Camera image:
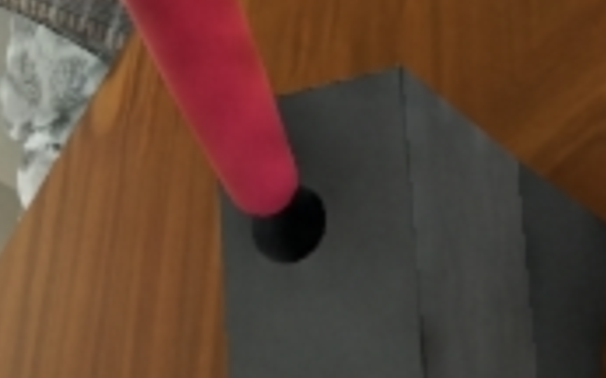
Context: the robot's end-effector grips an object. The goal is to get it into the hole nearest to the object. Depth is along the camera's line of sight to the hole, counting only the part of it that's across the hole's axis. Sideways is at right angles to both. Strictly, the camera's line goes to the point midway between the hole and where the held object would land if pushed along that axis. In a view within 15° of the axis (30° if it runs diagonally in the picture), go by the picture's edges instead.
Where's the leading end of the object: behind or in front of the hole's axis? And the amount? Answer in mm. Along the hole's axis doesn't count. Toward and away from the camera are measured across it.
behind, 3.1 mm
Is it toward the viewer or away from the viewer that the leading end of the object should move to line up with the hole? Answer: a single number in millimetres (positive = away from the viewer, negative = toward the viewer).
-3.1
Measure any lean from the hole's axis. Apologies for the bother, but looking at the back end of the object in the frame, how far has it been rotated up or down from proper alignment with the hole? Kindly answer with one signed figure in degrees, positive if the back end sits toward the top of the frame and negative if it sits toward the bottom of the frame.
+16°
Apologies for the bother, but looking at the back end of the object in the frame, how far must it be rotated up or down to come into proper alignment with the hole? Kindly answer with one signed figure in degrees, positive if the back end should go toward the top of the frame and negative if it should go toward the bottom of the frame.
-16°
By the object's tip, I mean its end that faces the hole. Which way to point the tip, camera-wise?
Toward the camera.
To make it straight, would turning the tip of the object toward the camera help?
Yes
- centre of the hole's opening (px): [288, 223]
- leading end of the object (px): [266, 189]
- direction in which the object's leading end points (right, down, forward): [0.31, 0.27, 0.91]
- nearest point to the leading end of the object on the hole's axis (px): [277, 219]
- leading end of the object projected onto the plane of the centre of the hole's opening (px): [277, 194]
